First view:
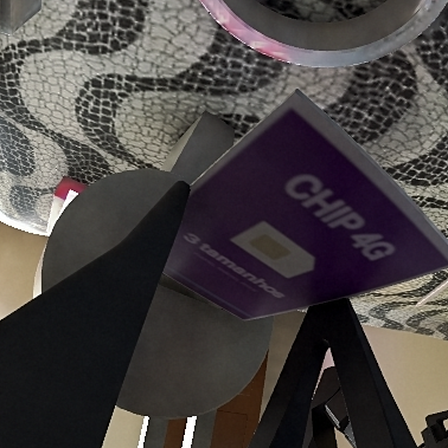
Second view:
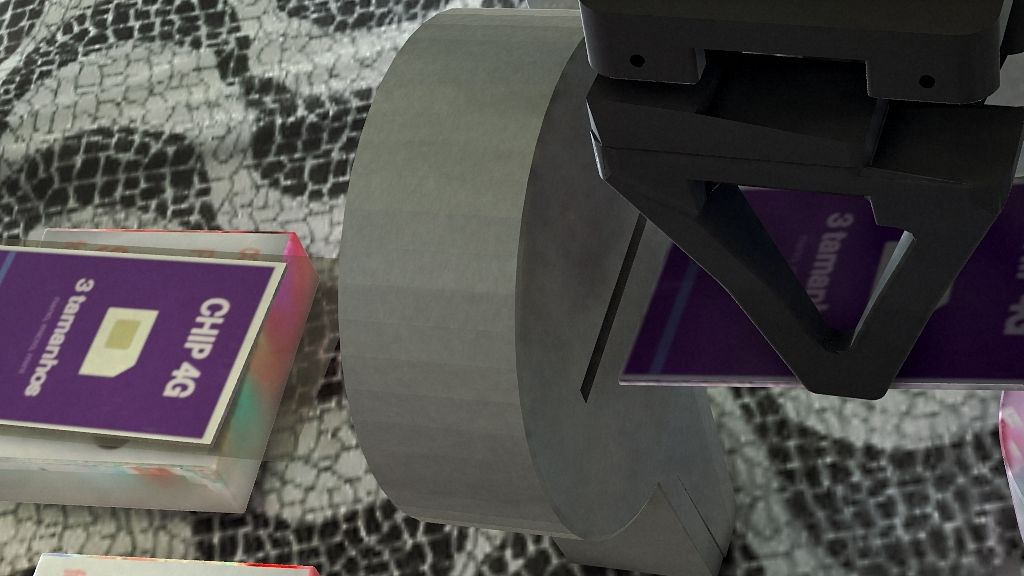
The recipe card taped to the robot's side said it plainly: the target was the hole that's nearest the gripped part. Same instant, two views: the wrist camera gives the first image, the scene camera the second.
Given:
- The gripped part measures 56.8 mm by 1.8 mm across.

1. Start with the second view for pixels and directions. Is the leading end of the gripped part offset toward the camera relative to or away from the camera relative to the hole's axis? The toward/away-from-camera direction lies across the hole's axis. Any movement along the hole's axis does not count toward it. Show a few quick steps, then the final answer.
The second view: leading end at (656, 282), hole at (623, 277)
The first view: leading end at (188, 286), hole at (176, 285)
Let g be the gap along the axis, d the offset away from the second view's camera, and s the offset downward in the second view
s ≈ 0.6 mm
In the second view it looks 6.7 mm out along the axis: 0.94 g + 0.35 d = 6.7
In the first view it looks 2.2 mm across the axis (down is positive): -0.99 d + 0.12 s = 2.2
Solving: g = 7.9 mm, d = -2.1 mm
Final answer: toward

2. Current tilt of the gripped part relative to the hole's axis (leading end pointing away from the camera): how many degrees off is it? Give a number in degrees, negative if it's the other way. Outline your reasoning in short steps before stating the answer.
If it were straight, the gripped part would be seen about 70° from end-on
It's seen about 69° from end-on
Its rear end leans 70 - 69 = 1° toward the camera, so its leading end points away from the camera
Final answer: 1

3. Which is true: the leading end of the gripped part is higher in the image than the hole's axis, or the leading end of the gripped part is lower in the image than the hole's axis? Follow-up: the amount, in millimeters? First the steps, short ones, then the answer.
Leading end at (656, 282), hole at (623, 277)
Gap along the axis ≈ 7.9 mm
Pushed straight in, it lands at (619, 279)
Its miss has a component of 2.7 px down in the image
Scale that way ≈ 4.95 px/mm
Offset = 2.7 / 4.95 = 0.5 mm
Final answer: lower, 0.5 mm

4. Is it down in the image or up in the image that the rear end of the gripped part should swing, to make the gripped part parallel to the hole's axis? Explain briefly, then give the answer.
Leading end at (656, 282)
50 mm back along its center line: (900, 280)
If it were straight, that would be at (901, 298)
The difference has a component of 17.4 px up in the image
At about 5.22 px/mm, that's 17.4 / 5.22 = 3.3 mm
Its rear end leans asin(3.3 / 50) = 4° that way, so its leading end points down in the image
Final answer: down

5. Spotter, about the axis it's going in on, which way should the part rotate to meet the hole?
Counterclockwise

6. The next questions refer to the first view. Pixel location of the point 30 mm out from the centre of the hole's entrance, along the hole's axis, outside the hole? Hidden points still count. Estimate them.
(217, 266)

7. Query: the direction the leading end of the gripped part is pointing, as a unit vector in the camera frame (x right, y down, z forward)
[-0.54, 0.38, 0.75]

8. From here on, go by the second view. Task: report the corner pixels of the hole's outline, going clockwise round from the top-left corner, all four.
(658, 157), (663, 171), (586, 403), (580, 389)

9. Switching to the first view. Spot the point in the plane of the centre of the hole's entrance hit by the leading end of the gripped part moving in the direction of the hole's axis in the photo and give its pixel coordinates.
(179, 290)

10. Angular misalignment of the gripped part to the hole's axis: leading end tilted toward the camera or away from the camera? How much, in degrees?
away, 4°

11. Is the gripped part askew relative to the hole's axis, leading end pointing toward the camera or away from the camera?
away
